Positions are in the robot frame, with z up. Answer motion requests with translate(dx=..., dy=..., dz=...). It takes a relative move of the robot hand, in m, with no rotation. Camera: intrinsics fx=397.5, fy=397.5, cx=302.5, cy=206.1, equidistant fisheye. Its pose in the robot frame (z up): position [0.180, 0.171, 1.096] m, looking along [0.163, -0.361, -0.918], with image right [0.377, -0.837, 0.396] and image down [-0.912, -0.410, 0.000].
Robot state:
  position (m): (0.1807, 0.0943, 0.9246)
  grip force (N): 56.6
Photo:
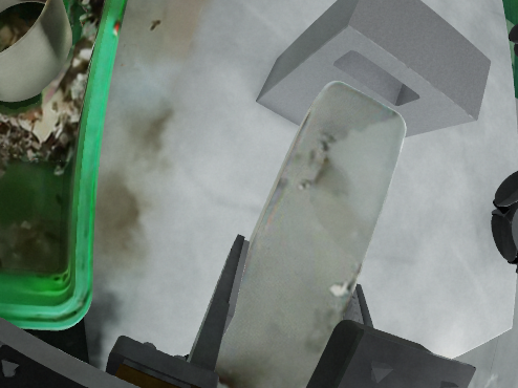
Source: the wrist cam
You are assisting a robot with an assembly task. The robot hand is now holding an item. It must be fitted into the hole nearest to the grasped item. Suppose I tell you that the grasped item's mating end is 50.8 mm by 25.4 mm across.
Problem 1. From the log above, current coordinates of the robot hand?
(0.1807, 0.0943, 0.9246)
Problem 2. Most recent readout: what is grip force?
56.6 N
